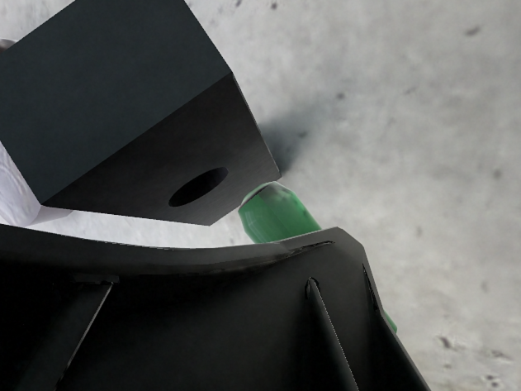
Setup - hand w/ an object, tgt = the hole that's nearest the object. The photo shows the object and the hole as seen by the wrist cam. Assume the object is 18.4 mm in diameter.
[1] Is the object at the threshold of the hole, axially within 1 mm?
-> No
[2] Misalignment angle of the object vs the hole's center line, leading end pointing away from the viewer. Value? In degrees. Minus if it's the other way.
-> -7
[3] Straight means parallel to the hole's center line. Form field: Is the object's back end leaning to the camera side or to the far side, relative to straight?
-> The back end leans 7° to the far side.
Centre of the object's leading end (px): (252, 191)
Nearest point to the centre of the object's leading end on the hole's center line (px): (217, 214)
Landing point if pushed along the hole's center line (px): (234, 163)
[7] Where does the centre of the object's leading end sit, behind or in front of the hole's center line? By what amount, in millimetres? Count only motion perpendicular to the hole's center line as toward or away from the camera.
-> 1.3 mm in front
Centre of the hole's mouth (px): (199, 187)
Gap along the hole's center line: 9.5 mm
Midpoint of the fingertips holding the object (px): (302, 242)
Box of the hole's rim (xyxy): [168, 167, 228, 207]
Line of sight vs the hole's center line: 74°
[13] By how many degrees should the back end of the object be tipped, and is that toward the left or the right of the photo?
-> 6°, toward the left.
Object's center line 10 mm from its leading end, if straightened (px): (271, 219)
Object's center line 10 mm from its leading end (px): (274, 217)
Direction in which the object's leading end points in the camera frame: [-0.63, -0.78, -0.08]
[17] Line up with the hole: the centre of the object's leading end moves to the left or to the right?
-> Left
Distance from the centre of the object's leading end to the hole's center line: 12.2 mm
